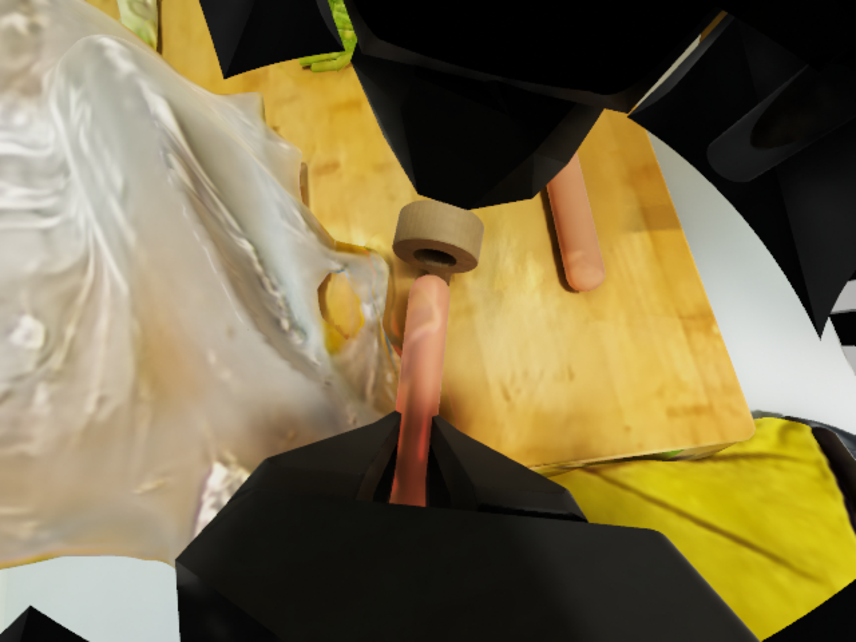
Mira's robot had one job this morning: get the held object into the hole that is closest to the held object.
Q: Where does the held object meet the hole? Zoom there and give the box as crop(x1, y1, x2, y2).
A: crop(280, 210, 510, 440)
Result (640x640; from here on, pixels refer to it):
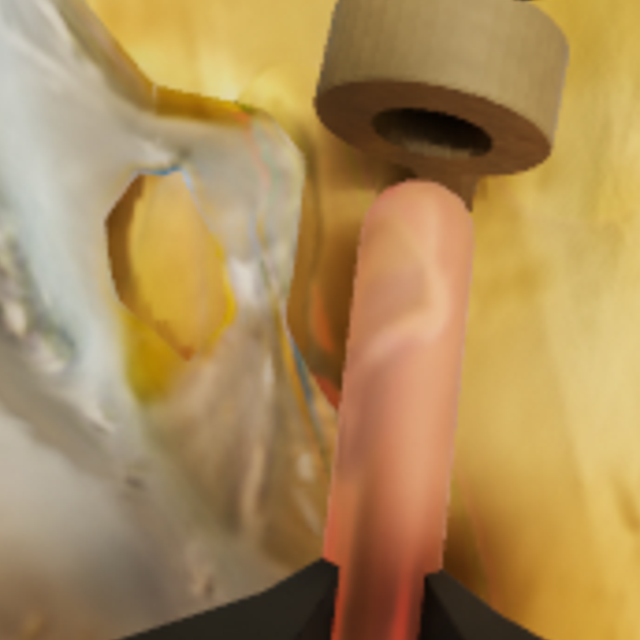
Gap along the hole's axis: 6.9 mm

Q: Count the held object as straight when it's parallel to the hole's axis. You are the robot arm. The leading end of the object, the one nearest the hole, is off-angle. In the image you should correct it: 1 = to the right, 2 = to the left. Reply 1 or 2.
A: 1

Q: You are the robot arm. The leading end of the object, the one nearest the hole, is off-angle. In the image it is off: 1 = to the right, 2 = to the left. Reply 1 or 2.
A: 2
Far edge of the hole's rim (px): (427, 155)
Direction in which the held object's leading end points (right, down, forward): [0.11, -0.99, 0.10]
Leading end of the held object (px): (424, 181)

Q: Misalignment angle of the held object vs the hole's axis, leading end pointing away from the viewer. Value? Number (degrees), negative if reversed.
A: -1
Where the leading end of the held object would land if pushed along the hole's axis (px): (432, 141)

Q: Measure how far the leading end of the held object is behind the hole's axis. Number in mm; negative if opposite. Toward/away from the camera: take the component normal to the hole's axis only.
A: 2.9
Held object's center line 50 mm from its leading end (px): (390, 488)
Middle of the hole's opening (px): (431, 135)
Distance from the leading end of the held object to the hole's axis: 2.9 mm
